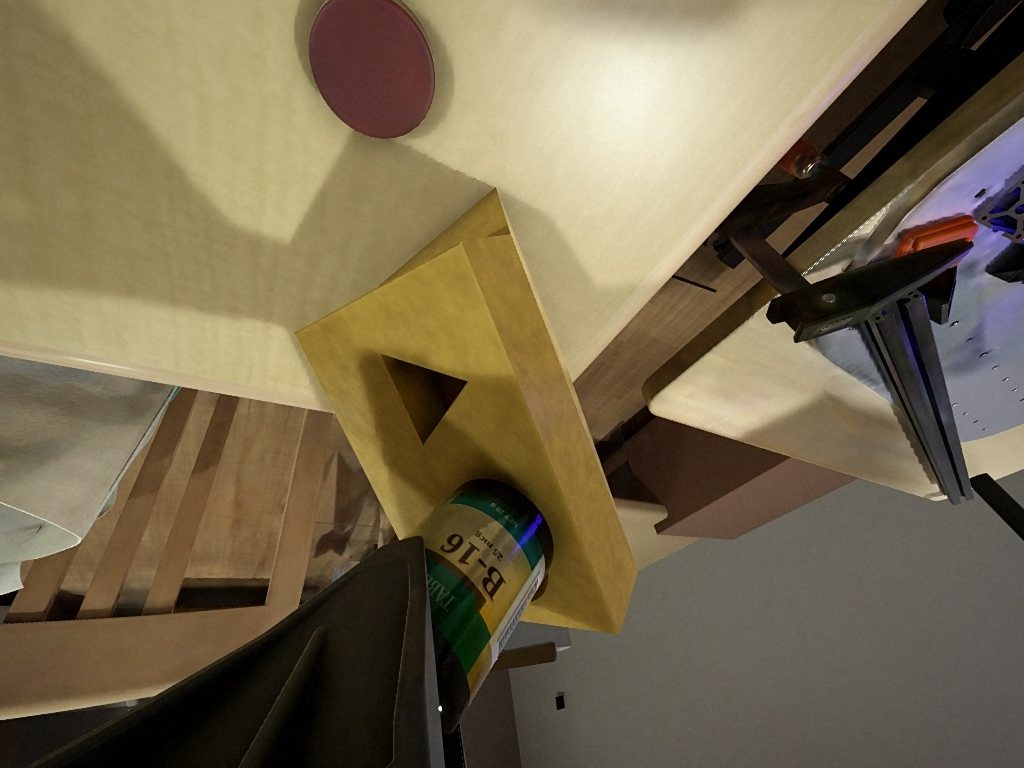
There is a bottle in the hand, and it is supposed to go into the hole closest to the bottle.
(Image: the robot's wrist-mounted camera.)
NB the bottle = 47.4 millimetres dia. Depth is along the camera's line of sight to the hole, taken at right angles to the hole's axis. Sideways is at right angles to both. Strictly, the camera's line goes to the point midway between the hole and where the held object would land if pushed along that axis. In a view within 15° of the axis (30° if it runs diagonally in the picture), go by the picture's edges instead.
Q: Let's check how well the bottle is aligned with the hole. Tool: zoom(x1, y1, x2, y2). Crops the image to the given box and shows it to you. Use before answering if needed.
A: zoom(410, 350, 720, 660)
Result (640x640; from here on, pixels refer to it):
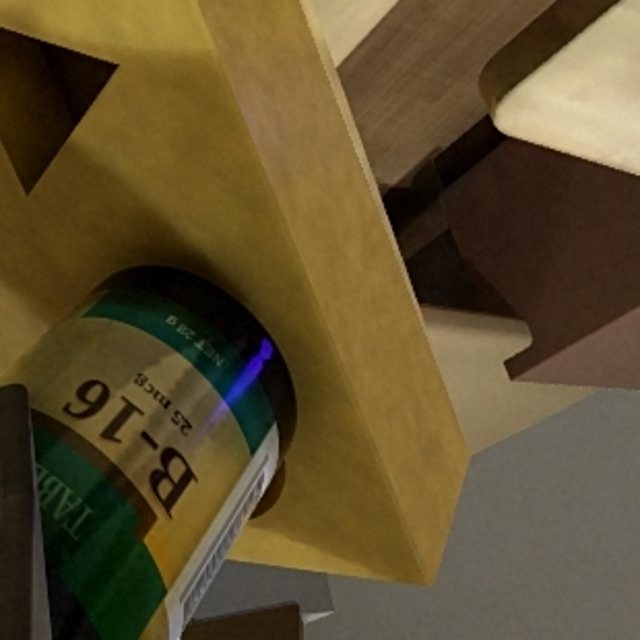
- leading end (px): (191, 364)
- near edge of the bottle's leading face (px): (240, 294)
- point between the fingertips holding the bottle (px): (15, 535)
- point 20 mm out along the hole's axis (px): (126, 503)
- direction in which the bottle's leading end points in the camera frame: [0.48, -0.33, 0.81]
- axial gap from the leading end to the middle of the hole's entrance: 0.9 mm
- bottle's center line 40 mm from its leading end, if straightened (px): (69, 529)
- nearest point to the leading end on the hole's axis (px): (176, 431)

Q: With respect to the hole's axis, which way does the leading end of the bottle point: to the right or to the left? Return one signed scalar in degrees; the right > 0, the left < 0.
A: 2

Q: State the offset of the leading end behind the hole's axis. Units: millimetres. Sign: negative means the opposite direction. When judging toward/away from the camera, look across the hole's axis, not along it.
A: -19.3

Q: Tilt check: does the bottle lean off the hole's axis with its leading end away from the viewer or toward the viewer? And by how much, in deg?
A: away, 1°
